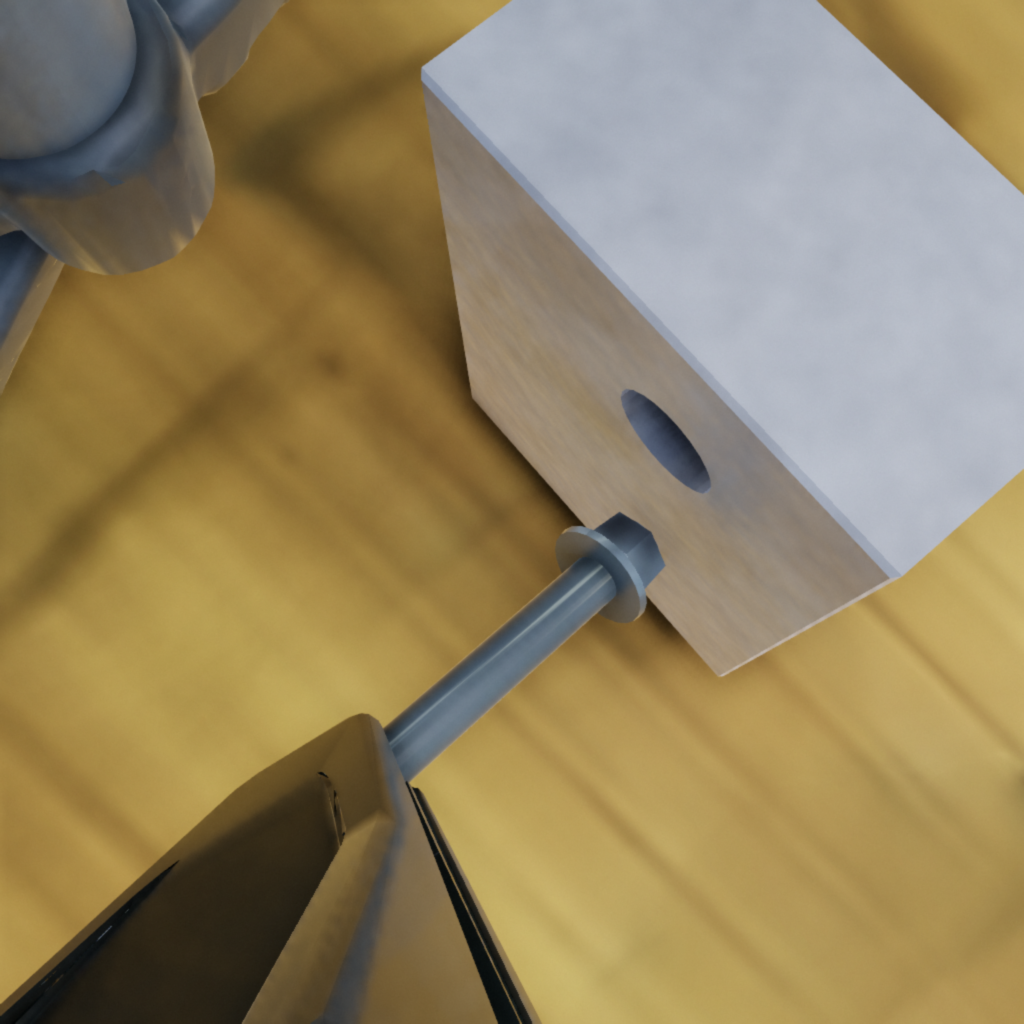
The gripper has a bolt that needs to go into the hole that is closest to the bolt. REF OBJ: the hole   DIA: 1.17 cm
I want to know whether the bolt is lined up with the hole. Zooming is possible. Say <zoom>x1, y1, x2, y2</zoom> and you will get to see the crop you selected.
<zoom>300, 170, 900, 770</zoom>
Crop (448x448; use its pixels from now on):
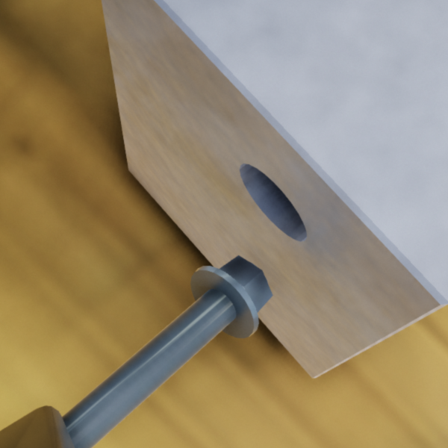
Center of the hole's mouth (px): (272, 203)
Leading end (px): (252, 277)
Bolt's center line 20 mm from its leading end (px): (142, 374)
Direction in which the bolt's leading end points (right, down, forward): [0.69, -0.55, 0.47]
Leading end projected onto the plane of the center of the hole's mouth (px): (286, 248)
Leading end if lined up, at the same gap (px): (235, 234)
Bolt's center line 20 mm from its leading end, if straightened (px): (131, 379)

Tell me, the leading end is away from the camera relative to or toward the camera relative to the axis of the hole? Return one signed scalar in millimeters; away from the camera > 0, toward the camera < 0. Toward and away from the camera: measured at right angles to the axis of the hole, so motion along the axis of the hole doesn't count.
8

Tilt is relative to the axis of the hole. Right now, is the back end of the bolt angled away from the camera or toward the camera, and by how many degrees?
Toward the camera, 20 degrees

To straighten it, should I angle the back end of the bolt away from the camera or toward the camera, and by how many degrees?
Away from the camera, 20 degrees
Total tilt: 20°
